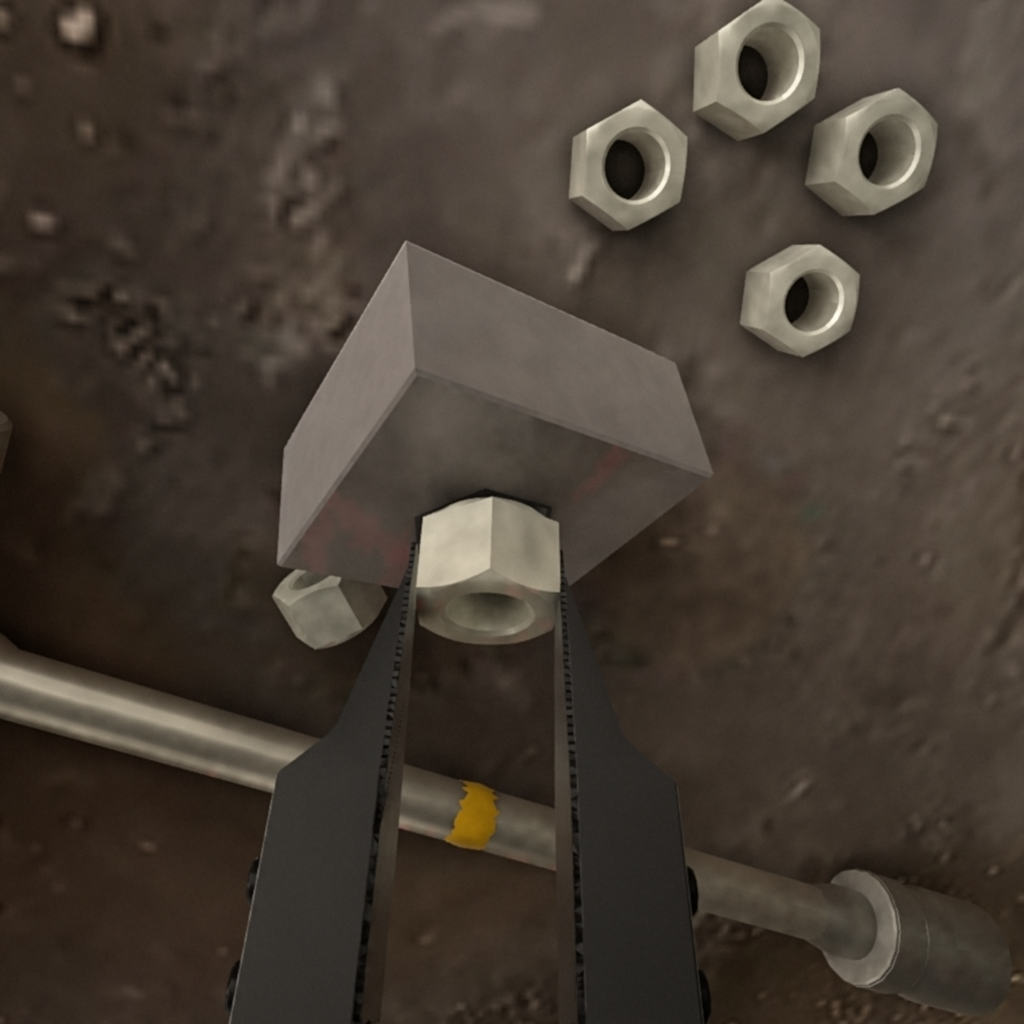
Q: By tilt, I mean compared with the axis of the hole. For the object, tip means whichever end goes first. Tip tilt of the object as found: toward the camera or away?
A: As found, the tip is tilted 2° away from the camera.

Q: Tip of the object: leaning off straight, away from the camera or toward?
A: Away

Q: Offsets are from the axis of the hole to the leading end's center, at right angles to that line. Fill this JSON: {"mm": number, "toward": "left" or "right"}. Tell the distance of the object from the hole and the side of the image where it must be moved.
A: {"mm": 1, "toward": "left"}

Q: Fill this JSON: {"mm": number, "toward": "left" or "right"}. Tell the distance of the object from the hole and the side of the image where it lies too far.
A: {"mm": 1, "toward": "right"}

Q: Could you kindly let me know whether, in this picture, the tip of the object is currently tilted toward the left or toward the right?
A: The tip is tilted toward the right.

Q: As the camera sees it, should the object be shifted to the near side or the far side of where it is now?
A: the far side

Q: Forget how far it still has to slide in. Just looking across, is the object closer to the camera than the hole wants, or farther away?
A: closer

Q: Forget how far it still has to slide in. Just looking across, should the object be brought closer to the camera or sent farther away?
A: farther away
